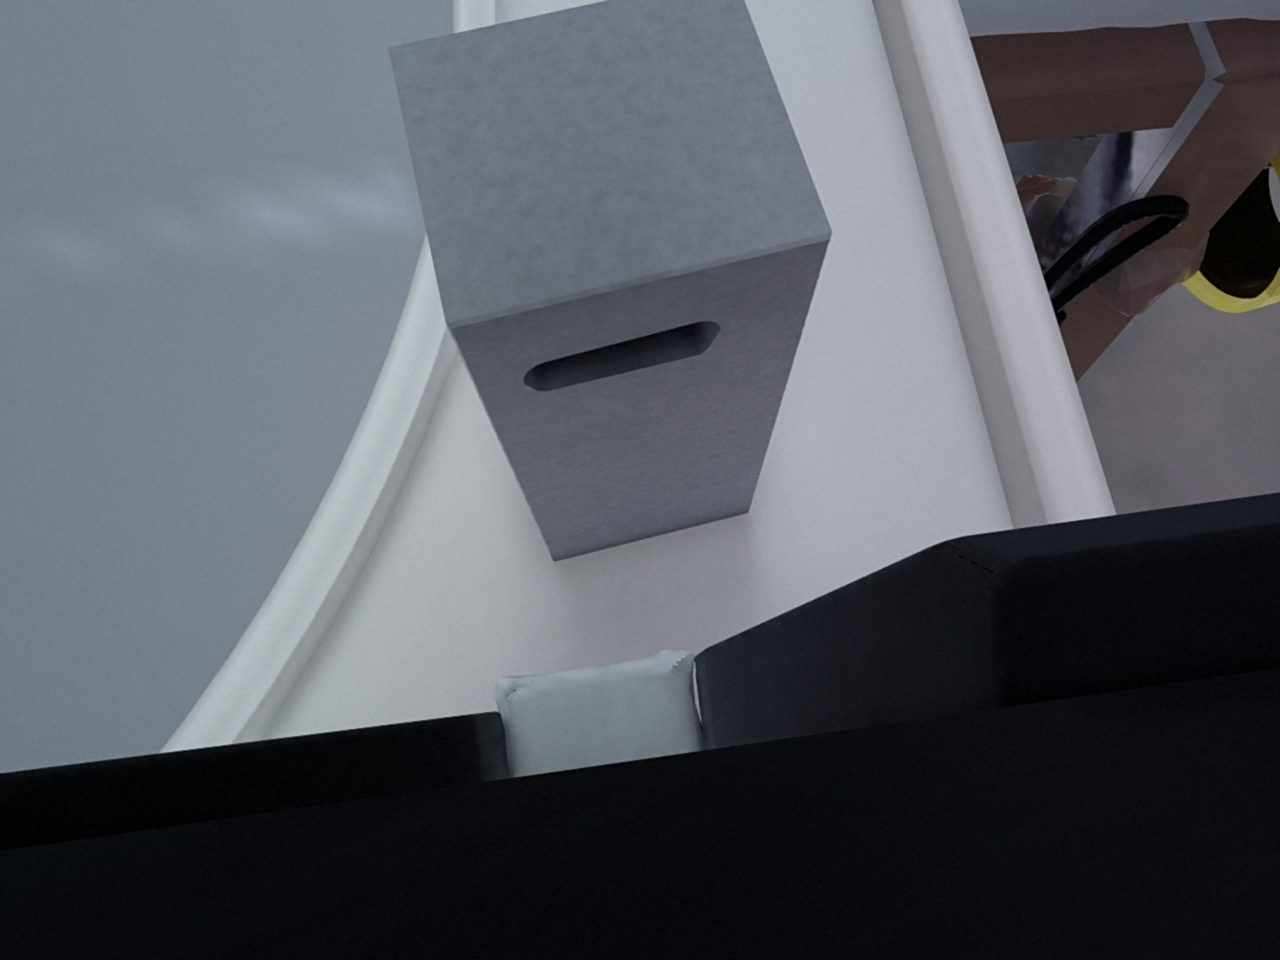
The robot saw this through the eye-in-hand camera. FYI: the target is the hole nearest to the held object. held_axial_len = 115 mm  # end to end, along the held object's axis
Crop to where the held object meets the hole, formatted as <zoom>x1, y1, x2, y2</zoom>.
<zoom>180, 280, 820, 920</zoom>
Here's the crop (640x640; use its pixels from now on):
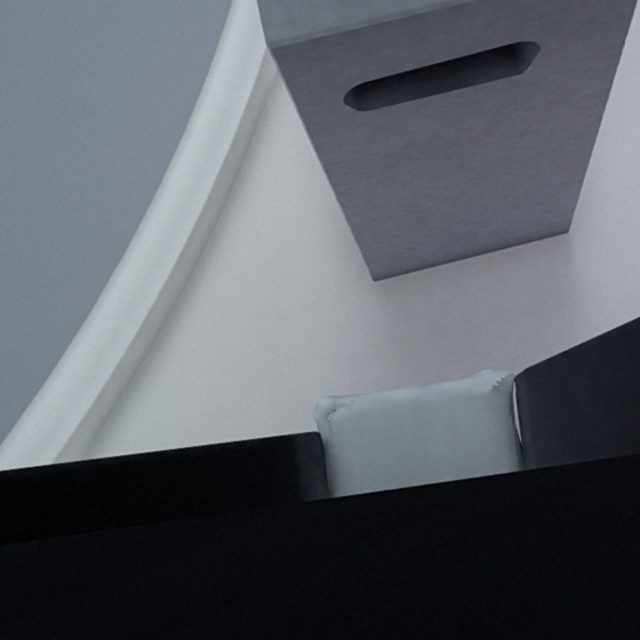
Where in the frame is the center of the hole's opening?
(442, 77)
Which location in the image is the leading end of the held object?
(412, 379)
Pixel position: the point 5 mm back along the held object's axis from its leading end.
(418, 426)
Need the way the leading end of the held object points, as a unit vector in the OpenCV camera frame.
[-0.14, -0.96, 0.23]
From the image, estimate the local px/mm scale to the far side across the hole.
3.8
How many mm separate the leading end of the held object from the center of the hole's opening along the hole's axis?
33.7 mm
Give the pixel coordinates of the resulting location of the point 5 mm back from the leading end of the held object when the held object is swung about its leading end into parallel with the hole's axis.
(422, 424)
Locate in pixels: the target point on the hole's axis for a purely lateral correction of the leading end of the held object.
(517, 348)
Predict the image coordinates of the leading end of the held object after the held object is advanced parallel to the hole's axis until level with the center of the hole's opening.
(348, 110)
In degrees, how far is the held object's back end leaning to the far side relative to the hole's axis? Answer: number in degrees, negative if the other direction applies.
6
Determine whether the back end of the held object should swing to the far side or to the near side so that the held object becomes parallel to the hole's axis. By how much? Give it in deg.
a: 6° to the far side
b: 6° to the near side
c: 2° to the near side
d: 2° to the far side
b
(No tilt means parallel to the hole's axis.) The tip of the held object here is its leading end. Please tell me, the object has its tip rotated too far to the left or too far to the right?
Too far to the right.
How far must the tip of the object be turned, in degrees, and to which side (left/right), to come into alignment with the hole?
7 degrees, left
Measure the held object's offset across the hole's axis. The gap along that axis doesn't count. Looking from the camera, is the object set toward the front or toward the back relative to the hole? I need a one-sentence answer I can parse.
It is set toward the back.
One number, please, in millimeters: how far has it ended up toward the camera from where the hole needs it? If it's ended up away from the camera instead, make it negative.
-2.4 mm
